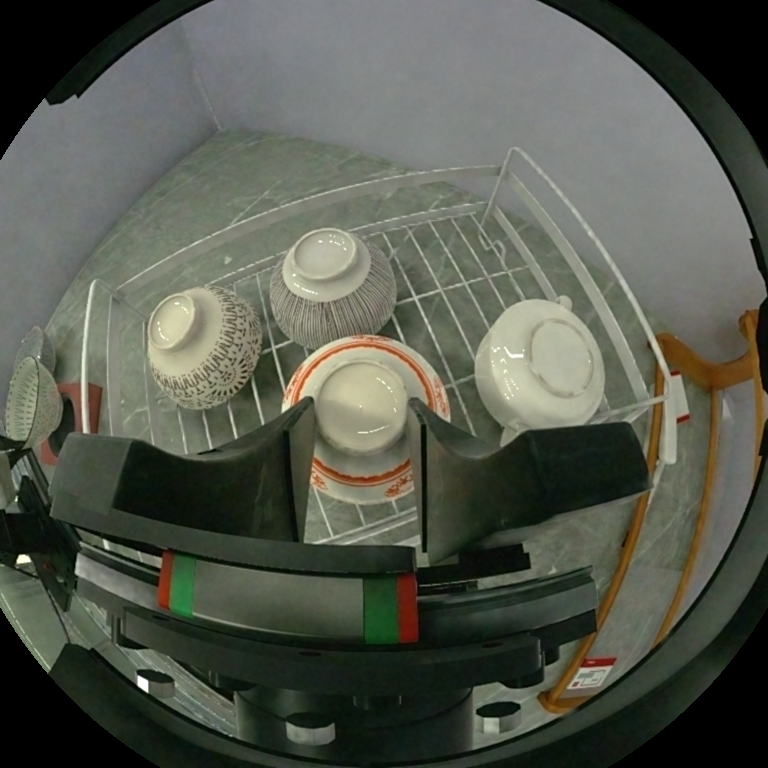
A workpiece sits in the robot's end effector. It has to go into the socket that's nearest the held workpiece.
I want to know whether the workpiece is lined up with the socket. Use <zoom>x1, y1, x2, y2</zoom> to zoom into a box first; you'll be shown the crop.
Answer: <zoom>0, 310, 160, 470</zoom>
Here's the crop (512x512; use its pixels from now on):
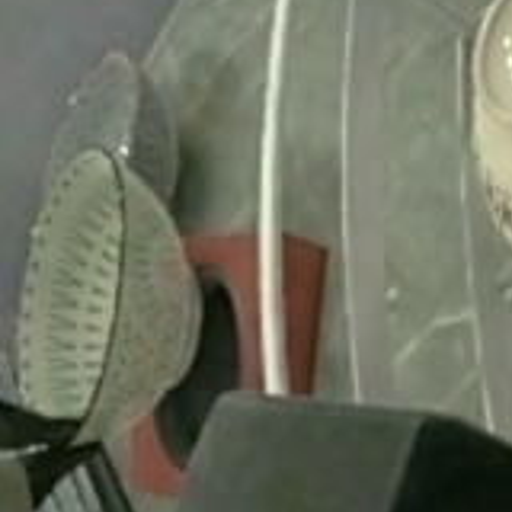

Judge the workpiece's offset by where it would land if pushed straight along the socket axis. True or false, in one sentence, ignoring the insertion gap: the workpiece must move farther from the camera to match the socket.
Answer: False, it must not move farther from the camera.

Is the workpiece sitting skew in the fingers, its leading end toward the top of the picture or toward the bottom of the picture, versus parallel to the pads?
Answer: down

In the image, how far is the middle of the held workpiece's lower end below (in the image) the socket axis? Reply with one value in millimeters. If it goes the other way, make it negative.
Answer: -15
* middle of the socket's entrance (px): [193, 367]
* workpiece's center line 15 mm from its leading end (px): [147, 317]
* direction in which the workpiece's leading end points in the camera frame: [-0.02, 0.24, 0.97]
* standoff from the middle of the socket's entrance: 7 mm
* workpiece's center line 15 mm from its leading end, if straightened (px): [147, 317]
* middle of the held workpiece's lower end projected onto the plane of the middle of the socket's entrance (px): [185, 327]
